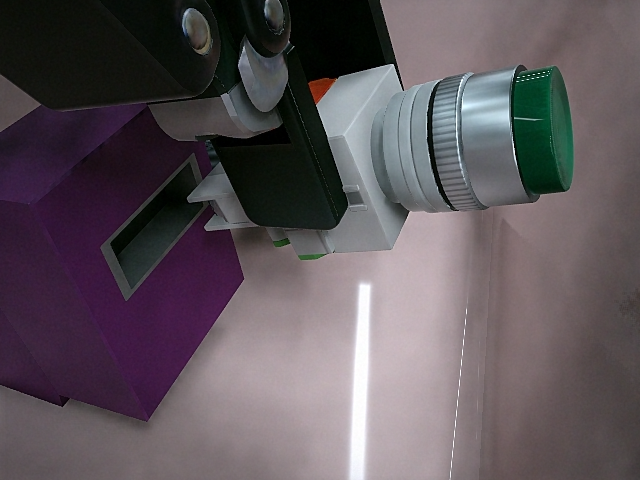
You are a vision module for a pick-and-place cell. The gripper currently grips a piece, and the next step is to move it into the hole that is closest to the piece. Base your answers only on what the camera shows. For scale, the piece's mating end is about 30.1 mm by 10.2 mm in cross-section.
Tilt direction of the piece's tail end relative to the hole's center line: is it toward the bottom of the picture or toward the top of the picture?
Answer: Up
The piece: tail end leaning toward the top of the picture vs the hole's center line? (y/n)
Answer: Yes
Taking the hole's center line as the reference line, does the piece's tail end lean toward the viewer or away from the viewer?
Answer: Toward
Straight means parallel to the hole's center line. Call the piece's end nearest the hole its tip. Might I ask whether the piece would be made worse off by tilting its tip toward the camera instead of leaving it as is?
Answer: No
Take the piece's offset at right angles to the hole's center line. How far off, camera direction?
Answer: 9 mm too far from the camera.
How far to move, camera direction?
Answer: 9 mm toward the camera.
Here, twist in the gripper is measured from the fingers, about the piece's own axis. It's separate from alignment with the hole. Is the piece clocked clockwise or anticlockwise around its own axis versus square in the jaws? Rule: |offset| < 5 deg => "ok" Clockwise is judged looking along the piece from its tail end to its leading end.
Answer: ok
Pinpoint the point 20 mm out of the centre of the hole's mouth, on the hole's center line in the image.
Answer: (230, 233)
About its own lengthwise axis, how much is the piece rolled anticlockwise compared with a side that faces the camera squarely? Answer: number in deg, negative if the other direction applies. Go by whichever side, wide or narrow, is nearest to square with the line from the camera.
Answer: +29
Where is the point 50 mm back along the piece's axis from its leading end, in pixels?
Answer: (403, 153)
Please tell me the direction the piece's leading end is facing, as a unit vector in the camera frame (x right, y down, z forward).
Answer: [-0.84, 0.06, 0.54]
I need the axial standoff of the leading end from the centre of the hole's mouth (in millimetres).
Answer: 11 mm
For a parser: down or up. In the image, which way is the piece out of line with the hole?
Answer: up
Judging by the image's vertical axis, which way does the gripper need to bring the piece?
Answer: Down
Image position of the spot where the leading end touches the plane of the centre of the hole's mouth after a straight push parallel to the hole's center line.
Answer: (189, 176)
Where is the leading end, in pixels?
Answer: (226, 180)
